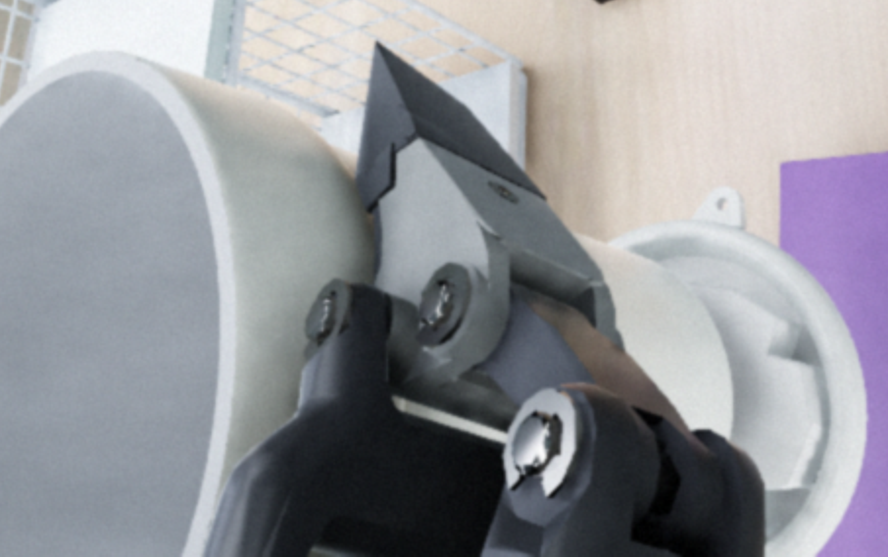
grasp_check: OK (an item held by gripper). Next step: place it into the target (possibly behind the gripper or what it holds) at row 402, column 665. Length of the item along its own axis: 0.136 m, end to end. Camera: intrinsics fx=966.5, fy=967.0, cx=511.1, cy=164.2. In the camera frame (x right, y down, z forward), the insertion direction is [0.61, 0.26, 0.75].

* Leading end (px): x=603, y=395
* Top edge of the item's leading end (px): x=616, y=252
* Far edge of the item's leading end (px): x=494, y=377
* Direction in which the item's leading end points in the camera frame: [0.62, 0.19, 0.76]
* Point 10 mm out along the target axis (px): x=644, y=398
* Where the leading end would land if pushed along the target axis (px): x=630, y=399

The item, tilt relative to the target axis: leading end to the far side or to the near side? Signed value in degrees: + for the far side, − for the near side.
-0.1

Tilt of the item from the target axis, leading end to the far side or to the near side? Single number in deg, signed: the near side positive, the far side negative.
0.1

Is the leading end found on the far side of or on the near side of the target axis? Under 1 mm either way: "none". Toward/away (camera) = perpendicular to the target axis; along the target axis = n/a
Far side

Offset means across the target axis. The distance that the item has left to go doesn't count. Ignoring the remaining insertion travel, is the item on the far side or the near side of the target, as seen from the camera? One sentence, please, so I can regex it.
It is on the far side.

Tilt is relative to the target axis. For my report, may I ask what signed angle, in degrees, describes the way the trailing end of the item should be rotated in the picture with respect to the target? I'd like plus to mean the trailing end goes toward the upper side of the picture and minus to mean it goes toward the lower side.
+4.2°

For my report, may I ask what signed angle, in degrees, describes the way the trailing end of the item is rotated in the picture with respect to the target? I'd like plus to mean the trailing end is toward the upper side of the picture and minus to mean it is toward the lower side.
-4.2°
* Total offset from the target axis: 9.7 mm
